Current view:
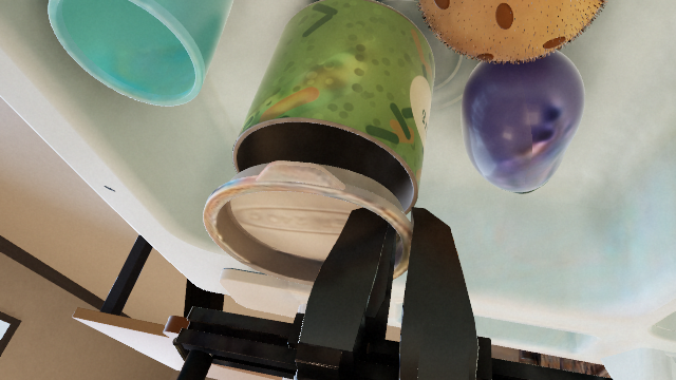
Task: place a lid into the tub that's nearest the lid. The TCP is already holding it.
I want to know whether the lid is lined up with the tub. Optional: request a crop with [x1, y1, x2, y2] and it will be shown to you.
[150, 0, 510, 360]
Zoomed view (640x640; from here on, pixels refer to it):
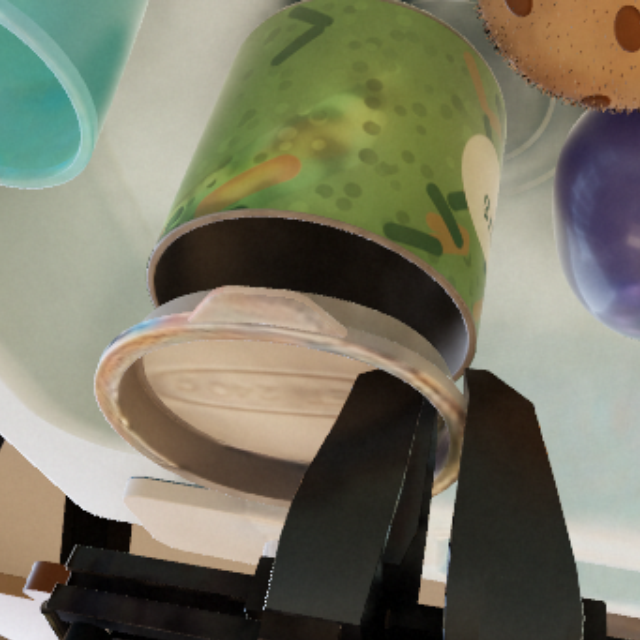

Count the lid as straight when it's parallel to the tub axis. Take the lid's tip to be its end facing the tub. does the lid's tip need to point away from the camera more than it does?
no

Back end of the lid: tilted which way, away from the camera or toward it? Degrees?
Toward the camera, 4°

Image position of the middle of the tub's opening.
(308, 324)

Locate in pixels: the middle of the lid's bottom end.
(292, 384)

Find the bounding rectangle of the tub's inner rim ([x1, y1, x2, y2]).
[156, 216, 467, 403]

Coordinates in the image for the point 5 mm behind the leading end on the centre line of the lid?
(287, 408)

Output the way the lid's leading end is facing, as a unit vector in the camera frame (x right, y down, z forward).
[0.15, -0.81, 0.57]

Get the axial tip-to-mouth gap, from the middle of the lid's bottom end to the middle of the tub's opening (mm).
14 mm

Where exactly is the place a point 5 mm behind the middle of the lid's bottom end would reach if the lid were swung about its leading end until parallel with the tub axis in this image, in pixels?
(285, 408)

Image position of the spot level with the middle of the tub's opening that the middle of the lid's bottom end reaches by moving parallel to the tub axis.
(310, 321)

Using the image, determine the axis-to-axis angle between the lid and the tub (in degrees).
5°
